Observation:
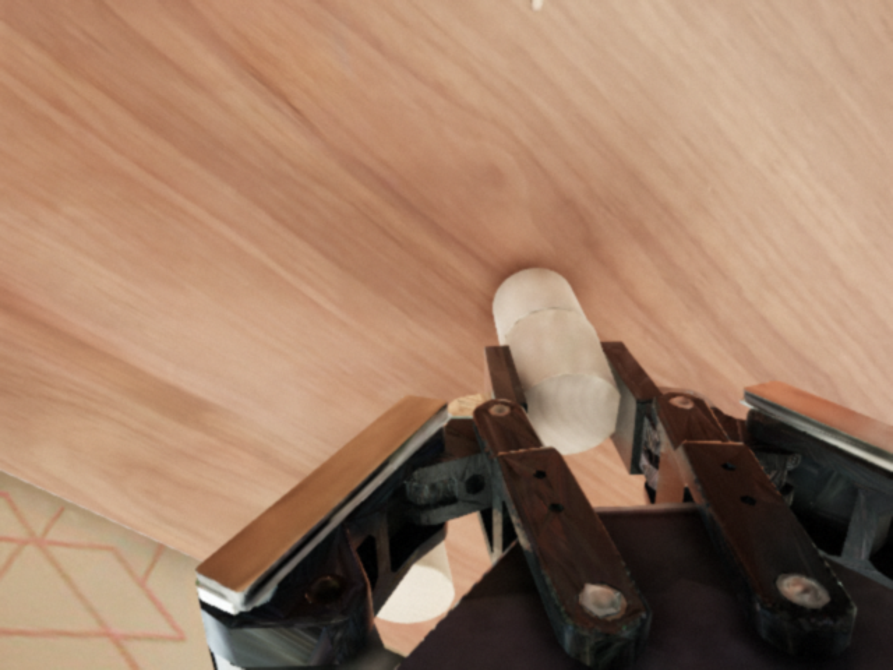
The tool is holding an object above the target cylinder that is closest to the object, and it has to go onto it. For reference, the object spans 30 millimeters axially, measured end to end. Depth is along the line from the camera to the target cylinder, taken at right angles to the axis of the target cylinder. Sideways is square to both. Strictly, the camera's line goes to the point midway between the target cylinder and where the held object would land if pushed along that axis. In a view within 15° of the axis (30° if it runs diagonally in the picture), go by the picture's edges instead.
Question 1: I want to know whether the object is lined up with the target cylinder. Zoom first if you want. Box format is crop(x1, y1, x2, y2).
crop(440, 210, 650, 420)
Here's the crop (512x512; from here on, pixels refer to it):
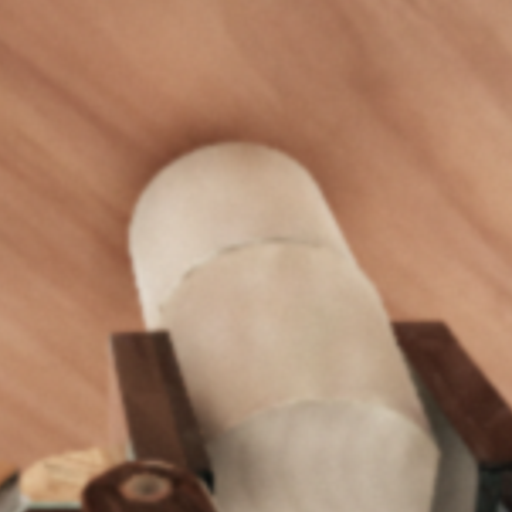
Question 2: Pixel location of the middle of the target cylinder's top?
[264, 337]
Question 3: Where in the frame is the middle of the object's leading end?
[268, 338]
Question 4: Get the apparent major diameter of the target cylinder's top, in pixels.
228
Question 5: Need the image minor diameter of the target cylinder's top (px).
188
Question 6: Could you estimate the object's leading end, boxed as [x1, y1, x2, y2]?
[153, 241, 384, 427]
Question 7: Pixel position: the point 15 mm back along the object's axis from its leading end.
[289, 413]
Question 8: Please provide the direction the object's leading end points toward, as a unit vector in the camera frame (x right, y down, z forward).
[-0.02, -0.56, 0.83]
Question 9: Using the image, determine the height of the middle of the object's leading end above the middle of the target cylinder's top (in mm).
4.3
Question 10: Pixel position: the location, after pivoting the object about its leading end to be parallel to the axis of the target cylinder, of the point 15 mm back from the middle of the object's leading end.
[292, 407]
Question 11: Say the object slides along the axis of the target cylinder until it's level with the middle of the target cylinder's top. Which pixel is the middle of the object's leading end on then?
[261, 320]
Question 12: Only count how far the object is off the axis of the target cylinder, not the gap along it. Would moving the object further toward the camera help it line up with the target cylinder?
No
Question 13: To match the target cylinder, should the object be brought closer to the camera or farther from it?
Farther
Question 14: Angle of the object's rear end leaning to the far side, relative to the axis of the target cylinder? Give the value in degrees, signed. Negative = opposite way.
+3
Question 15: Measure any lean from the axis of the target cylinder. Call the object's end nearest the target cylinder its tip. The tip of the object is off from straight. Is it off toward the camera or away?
toward
